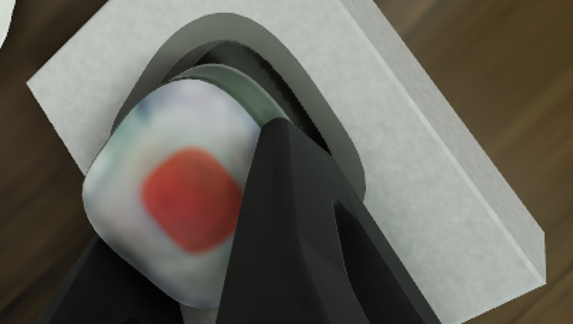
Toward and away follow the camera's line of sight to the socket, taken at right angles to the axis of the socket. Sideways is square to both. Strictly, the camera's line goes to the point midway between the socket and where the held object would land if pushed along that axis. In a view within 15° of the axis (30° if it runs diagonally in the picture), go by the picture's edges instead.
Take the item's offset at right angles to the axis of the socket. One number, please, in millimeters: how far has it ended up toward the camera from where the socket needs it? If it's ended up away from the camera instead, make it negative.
+0.9 mm
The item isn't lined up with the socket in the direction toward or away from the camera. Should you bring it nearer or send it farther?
Farther
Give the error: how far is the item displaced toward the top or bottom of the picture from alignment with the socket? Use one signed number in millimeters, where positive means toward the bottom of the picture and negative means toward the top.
+1.8 mm
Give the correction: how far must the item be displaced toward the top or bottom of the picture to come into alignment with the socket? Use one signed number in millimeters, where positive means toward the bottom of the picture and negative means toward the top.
-1.8 mm
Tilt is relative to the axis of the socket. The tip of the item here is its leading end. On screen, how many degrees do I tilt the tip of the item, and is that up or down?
8°, down
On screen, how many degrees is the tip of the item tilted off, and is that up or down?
8°, up
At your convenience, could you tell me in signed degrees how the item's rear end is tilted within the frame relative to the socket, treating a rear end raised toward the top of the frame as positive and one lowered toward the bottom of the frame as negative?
-8°
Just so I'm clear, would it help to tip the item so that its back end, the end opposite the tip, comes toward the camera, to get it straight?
No
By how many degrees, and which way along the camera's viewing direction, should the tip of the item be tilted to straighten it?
6° toward the camera
